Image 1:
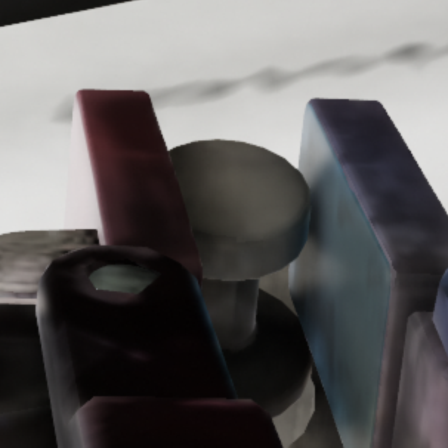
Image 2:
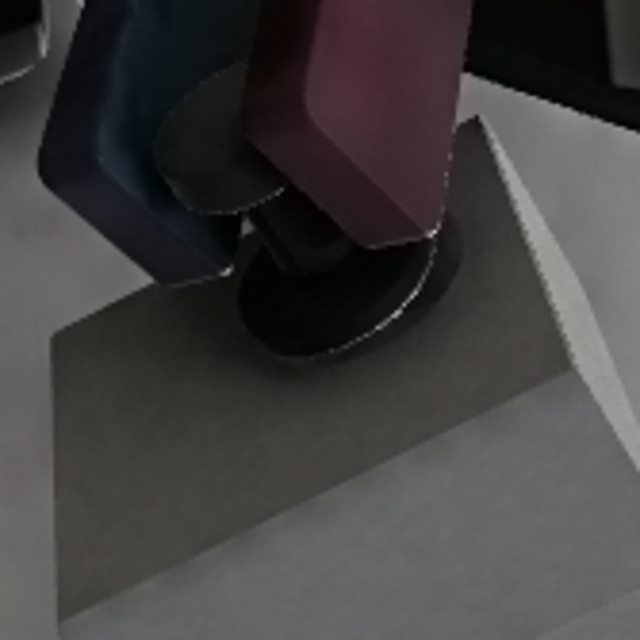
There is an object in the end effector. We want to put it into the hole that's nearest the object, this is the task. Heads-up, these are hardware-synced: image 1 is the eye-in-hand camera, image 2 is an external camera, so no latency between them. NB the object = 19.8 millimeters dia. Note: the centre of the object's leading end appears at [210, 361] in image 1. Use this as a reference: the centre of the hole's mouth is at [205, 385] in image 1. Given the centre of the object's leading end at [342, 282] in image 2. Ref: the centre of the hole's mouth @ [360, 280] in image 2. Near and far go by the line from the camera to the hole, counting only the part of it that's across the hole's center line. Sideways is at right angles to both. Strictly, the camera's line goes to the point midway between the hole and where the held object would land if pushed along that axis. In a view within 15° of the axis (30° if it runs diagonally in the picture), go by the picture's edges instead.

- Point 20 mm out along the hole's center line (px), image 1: [220, 228]
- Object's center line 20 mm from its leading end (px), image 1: [225, 202]
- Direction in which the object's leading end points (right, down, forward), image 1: [-0.01, 0.86, 0.50]
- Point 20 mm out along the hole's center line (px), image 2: [259, 127]
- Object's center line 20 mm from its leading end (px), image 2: [239, 128]
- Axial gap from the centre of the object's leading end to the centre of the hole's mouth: 1.7 mm
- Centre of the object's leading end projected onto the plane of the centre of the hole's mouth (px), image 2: [350, 294]
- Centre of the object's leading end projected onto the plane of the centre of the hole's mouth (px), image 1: [209, 373]

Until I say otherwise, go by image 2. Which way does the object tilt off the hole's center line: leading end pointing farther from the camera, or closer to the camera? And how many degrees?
Farther, 1°

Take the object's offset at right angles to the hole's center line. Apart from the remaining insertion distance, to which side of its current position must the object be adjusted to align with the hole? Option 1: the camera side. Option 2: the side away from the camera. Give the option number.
2

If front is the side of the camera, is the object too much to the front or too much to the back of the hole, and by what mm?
Too much to the front, 1.0 mm.

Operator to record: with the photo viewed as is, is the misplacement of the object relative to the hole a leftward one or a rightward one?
Leftward

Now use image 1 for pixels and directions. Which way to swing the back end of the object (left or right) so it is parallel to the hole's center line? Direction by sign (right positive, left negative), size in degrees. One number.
0
